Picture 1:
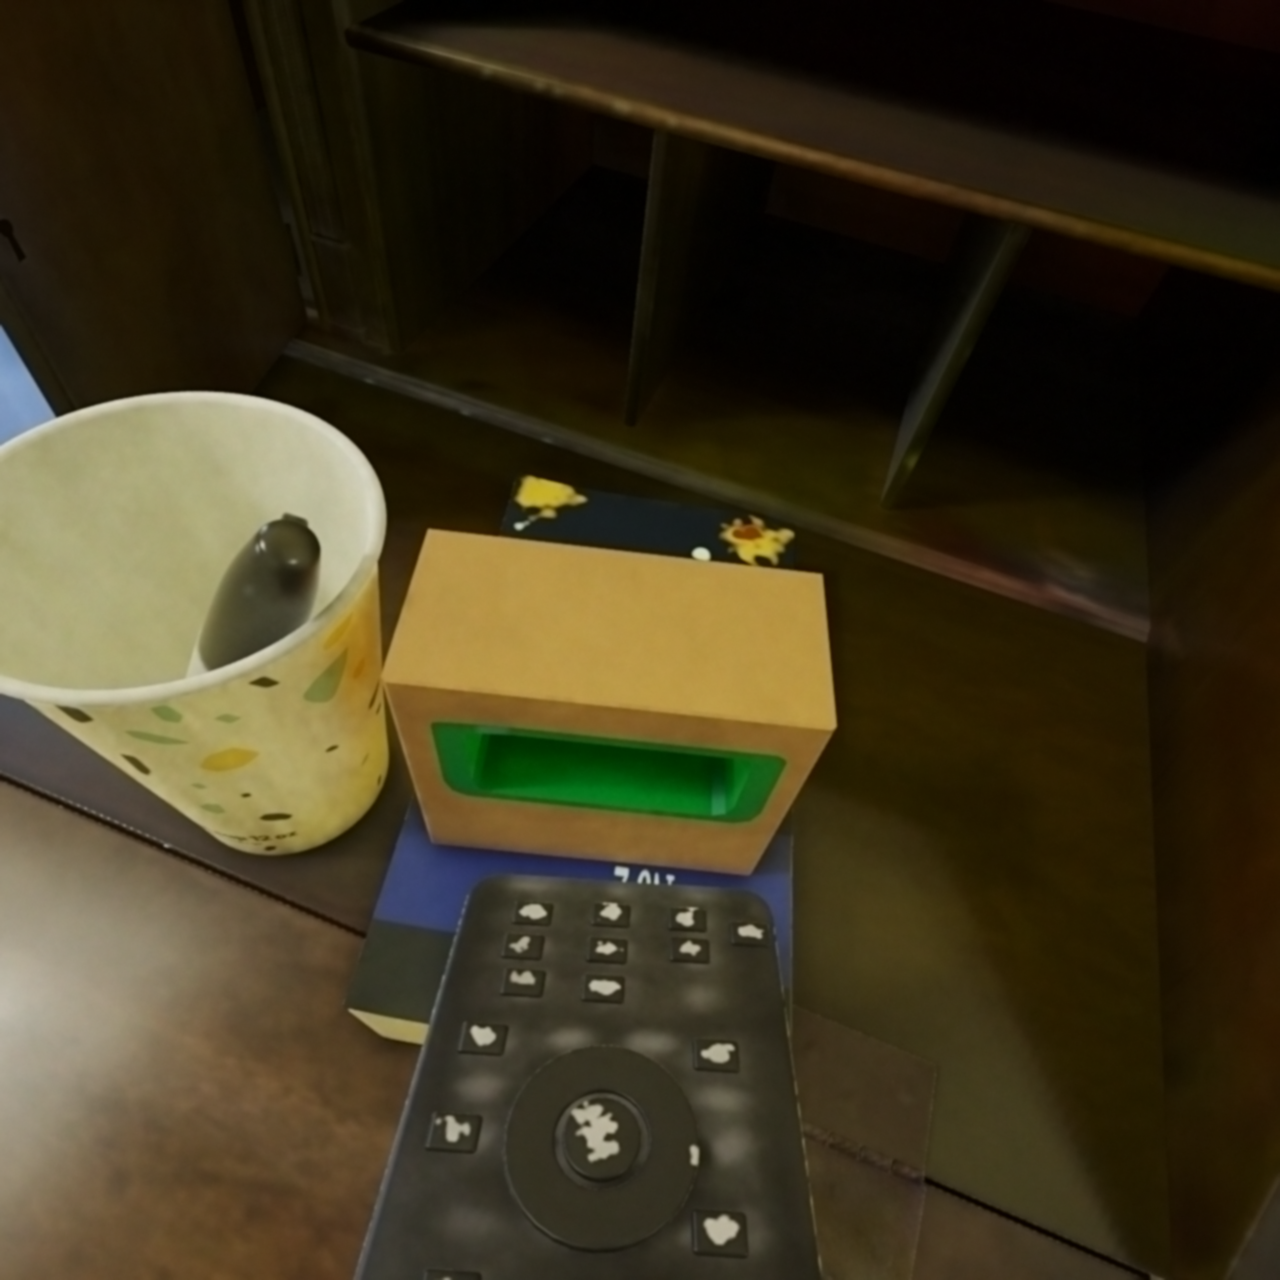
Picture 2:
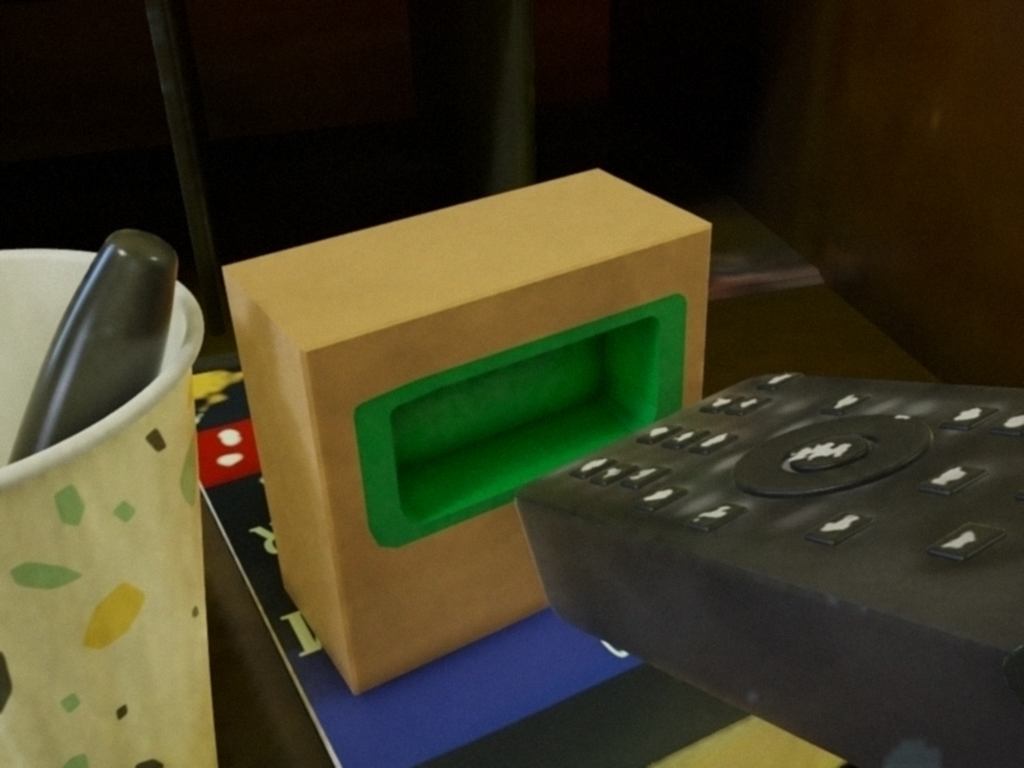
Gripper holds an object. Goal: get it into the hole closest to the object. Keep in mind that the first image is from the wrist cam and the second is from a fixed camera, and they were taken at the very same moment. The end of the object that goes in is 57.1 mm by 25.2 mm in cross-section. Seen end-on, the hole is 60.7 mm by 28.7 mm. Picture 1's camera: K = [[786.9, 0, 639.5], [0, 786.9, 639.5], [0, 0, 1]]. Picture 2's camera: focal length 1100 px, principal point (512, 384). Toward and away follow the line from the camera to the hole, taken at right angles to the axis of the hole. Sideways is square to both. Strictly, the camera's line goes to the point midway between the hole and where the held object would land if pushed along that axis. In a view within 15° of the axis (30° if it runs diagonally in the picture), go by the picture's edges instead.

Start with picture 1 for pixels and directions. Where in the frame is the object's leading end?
(619, 920)

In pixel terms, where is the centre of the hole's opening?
(605, 776)

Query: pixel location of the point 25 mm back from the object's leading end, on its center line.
(610, 1037)

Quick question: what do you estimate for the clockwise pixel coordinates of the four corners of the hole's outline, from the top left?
(463, 729), (754, 760), (729, 817), (473, 790)

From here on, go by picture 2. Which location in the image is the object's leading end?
(655, 487)

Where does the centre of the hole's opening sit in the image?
(535, 419)

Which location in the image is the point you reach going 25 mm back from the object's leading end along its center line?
(744, 508)

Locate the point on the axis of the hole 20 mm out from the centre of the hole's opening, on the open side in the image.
(593, 468)

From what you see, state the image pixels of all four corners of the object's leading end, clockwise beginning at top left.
(510, 487), (750, 374), (782, 488), (551, 611)

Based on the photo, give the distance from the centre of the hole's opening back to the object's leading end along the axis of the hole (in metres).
0.0309

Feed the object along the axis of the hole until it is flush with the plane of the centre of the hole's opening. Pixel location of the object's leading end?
(559, 410)

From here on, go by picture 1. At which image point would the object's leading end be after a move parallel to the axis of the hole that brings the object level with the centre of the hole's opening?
(631, 779)

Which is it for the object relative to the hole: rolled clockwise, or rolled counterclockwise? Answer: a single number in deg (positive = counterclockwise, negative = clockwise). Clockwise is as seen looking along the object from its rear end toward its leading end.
4

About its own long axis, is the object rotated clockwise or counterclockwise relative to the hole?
counterclockwise

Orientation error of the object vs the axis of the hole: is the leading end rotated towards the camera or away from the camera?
away

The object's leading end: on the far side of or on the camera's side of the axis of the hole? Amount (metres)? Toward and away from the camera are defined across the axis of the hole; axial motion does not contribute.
0.0002 m to the far side

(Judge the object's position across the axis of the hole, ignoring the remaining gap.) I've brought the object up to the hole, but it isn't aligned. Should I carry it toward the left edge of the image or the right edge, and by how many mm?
The left edge, 5.7 mm

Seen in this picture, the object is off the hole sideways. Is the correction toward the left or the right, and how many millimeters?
Toward the left, 5.7 mm

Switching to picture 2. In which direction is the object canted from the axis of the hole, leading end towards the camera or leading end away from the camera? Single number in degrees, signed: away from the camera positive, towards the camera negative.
19

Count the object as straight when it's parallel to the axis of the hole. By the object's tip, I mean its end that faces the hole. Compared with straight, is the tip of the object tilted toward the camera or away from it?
The tip is tilted 19° away from the camera.

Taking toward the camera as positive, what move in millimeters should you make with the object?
3.6 mm

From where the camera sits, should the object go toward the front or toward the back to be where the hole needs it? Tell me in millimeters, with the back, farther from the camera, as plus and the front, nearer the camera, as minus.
-3.6 mm
